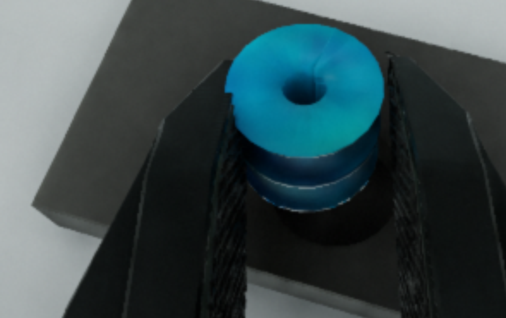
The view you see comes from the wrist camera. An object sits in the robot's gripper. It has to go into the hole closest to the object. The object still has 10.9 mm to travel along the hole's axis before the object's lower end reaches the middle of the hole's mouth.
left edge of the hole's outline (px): (268,183)
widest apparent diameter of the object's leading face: 140 px
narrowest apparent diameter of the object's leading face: 122 px
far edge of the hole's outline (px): (332,119)
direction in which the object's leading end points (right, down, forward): [0.00, 0.57, 0.82]
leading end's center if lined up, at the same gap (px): (335,156)
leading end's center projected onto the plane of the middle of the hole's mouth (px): (310,171)

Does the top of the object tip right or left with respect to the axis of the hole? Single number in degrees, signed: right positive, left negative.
0

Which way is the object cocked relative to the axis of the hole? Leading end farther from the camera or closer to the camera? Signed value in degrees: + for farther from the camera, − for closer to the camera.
-8

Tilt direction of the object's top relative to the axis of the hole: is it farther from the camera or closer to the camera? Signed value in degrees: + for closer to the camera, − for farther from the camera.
-8

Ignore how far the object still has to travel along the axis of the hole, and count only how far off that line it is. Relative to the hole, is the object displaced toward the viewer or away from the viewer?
Away from the viewer
